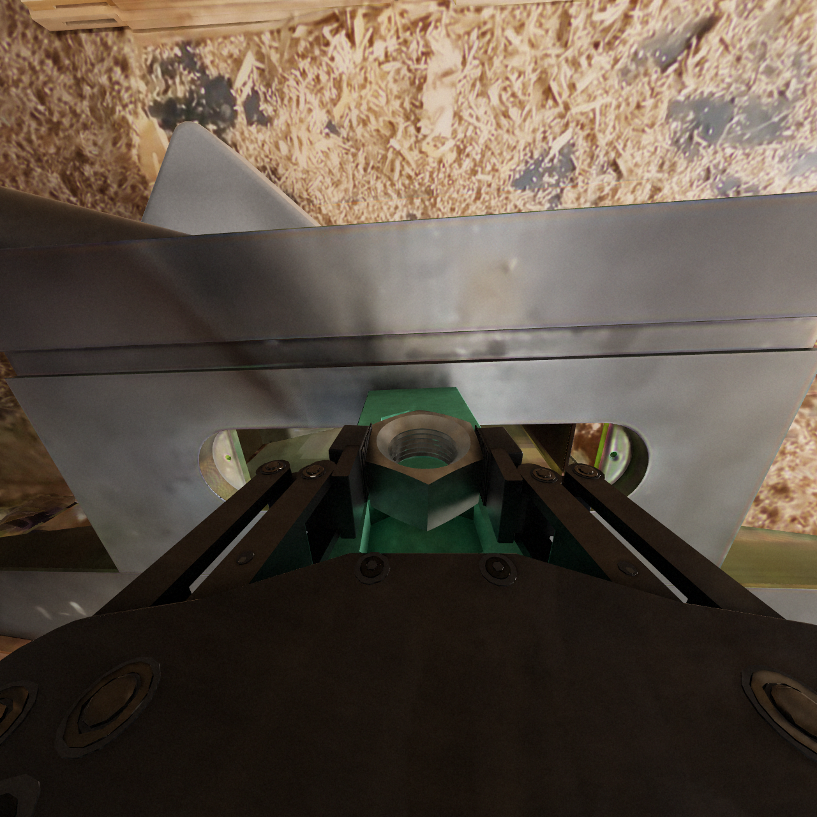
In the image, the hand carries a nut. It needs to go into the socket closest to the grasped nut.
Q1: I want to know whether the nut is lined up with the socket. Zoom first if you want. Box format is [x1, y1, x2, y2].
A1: [260, 370, 550, 660]
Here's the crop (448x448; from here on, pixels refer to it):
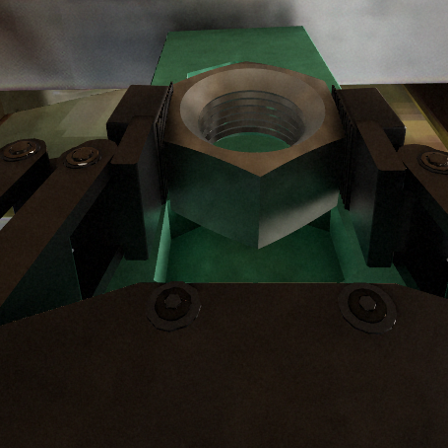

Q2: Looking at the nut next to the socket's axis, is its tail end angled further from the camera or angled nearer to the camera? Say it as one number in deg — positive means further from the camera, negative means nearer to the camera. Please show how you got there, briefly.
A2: If it were straight, the nut would be seen about 53° from end-on
It's seen about 46° from end-on
Its tail end leans 53 - 46 = 7° nearer to the camera, so its leading end points further from the camera
Answer: -7

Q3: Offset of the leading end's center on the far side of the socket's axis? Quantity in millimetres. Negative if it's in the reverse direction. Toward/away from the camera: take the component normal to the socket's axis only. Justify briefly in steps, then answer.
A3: Leading end at (250,176), socket at (252,231)
Gap along the axis ≈ 7.2 mm
Pushed straight in, it lands at (251,202)
Its miss has a component of 28.8 px further from the camera
Scale that way ≈ 3.29 px/mm
Offset = 28.8 / 3.29 = 8.8 mm
Answer: +8.8
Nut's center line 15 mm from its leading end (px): (251,120)
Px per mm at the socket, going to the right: 4.9
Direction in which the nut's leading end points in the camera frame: [0.01, 0.88, 0.48]
